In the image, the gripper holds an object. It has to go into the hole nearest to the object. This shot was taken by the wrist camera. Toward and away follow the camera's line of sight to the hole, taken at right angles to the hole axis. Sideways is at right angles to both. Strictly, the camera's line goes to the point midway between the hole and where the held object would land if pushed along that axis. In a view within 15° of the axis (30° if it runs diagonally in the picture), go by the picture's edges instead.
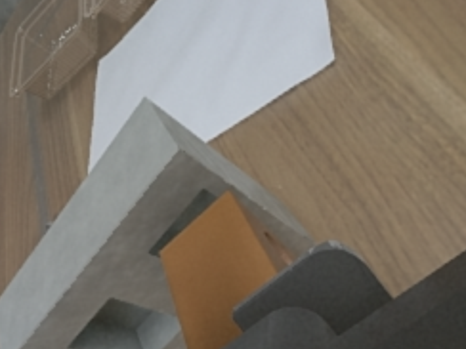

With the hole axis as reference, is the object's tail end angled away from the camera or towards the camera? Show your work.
Leading end at (231, 254)
20 mm back along its center line: (245, 282)
If it were straight, that would be at (251, 285)
The difference has a component of 4.2 px towards the camera
At about 1.45 px/mm, that's 4.2 / 1.45 = 2.9 mm
Its tail end leans asin(2.9 / 20) = 8° that way, so its leading end points away from the camera
Final answer: Towards
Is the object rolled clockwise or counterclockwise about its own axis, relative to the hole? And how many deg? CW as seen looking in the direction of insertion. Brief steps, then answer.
Across its leading end, its midline runs from (200, 281) to (265, 225)
Matched to the hole, that would run from (203, 283) to (262, 222)
So it's rolled about 7° clockwise
Final answer: 7 deg clockwise
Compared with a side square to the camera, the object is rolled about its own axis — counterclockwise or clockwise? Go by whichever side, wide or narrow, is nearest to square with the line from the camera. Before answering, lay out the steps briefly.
Across its leading end, its midline runs from (200, 281) to (265, 225)
Square to the camera, that would run from (192, 273) to (271, 234)
So it's rolled about 18° counterclockwise
Final answer: Counterclockwise
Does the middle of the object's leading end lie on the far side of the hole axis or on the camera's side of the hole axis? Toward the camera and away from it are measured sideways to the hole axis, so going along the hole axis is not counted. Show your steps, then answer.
Leading end at (231, 254), hole at (214, 242)
Gap along the axis ≈ 20.4 mm
Pushed straight in, it lands at (214, 226)
Its miss has a component of 14.0 px towards the camera
Scale that way ≈ 1.48 px/mm
Offset = 14.0 / 1.48 = 9.5 mm
Final answer: Camera's side
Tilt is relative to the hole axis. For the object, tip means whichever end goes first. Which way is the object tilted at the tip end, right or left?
Right
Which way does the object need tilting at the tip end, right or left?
Left
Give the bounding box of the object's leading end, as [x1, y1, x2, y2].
[157, 187, 296, 306]
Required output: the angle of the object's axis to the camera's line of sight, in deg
41
